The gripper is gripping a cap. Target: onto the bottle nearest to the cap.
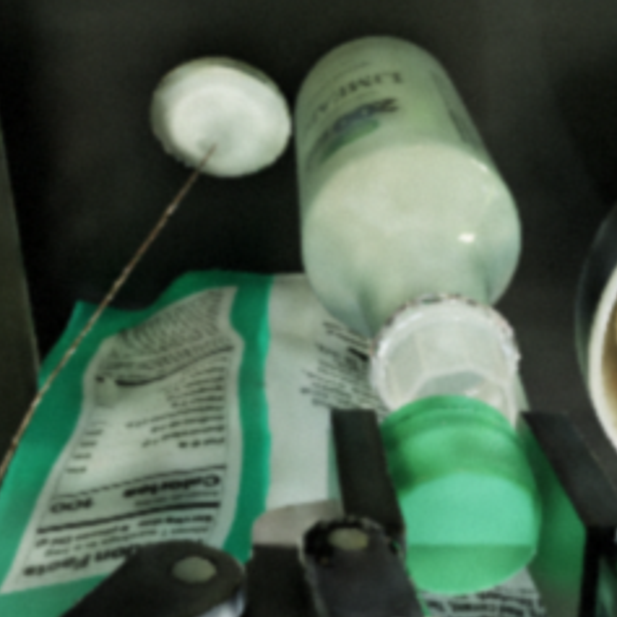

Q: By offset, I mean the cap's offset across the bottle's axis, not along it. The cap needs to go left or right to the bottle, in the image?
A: Right

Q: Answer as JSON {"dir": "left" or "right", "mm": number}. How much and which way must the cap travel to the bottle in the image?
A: {"dir": "right", "mm": 4.2}

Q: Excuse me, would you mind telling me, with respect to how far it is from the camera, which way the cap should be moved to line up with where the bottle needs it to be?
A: Nearer the camera

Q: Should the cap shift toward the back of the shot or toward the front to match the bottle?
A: Toward the front

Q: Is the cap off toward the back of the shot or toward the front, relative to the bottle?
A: Toward the back
